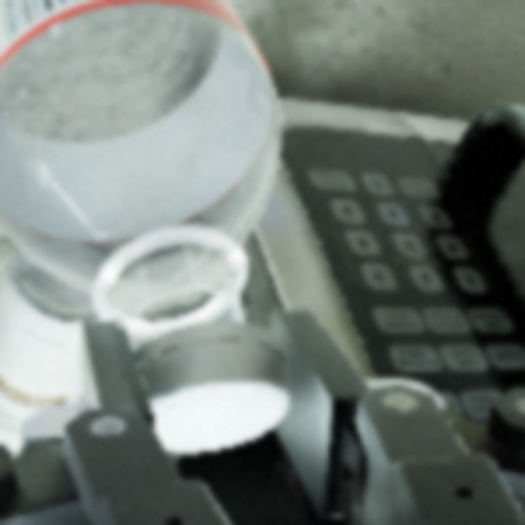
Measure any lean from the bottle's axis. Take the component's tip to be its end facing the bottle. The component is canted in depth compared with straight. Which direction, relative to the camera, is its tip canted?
Toward the camera
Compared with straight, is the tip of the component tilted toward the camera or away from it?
The tip is tilted 6° toward the camera.
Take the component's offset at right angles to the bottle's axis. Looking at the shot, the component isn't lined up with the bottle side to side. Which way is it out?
Right
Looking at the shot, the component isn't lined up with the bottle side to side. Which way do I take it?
Left
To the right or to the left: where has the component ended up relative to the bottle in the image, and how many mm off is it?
To the right, 1.3 mm
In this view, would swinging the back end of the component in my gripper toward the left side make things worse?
Yes
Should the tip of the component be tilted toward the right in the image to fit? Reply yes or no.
no
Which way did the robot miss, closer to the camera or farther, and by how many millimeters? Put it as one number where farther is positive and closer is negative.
+4.6 mm
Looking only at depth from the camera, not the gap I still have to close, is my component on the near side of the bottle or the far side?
It's on the far side.
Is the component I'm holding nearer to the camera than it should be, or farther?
It's farther than it should be.
